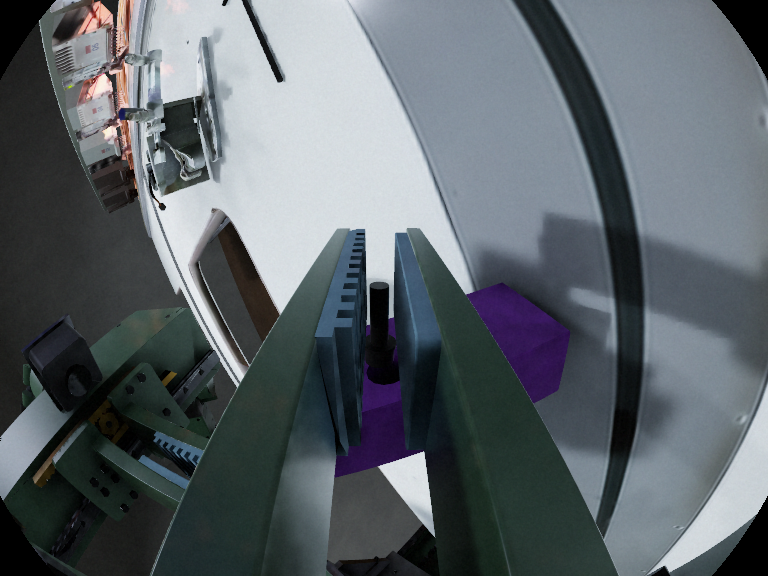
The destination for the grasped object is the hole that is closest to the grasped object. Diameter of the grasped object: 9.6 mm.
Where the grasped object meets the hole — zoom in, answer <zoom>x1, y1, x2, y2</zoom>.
<zoom>260, 240, 430, 410</zoom>
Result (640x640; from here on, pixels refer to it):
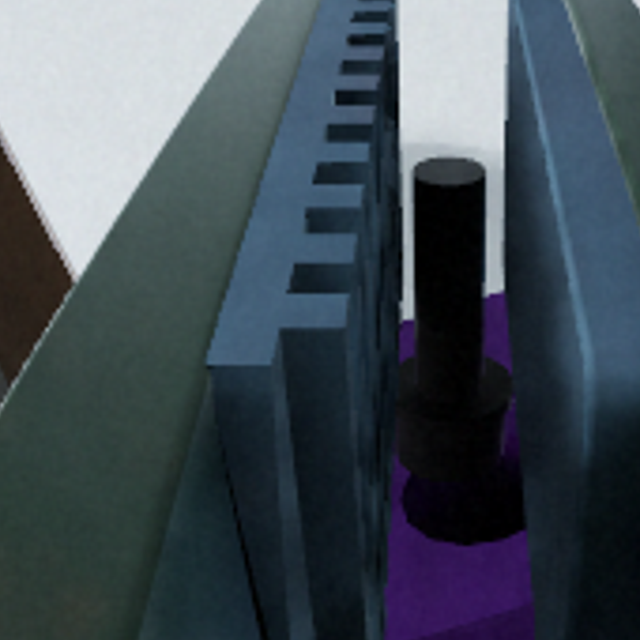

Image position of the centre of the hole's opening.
[482, 486]

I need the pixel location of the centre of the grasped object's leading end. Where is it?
[449, 448]

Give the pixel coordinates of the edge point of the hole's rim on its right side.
[562, 464]

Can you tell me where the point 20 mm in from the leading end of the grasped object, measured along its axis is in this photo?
[449, 211]

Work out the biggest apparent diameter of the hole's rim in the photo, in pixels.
165 px

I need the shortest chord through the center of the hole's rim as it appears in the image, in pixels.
107 px

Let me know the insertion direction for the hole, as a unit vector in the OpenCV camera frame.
[0.19, 0.88, 0.44]

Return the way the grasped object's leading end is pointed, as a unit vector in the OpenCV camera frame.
[-0.01, 0.92, 0.40]

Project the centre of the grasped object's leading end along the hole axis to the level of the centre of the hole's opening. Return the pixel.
[460, 489]

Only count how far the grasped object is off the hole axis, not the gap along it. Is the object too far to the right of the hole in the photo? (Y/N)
N

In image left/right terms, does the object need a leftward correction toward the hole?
No

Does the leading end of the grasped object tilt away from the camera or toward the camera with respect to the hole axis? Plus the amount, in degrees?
Toward, 1°

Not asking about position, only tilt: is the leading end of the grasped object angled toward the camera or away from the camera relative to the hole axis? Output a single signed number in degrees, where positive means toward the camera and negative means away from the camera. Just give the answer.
1

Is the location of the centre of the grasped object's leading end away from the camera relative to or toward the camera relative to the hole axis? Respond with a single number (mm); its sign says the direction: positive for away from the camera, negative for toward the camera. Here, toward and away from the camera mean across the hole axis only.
0.3

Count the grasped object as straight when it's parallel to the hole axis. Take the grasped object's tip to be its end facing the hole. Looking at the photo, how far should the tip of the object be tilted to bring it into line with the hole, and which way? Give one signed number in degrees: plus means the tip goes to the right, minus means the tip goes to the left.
12°

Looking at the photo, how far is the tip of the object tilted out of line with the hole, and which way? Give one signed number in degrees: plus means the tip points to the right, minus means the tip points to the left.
-12°
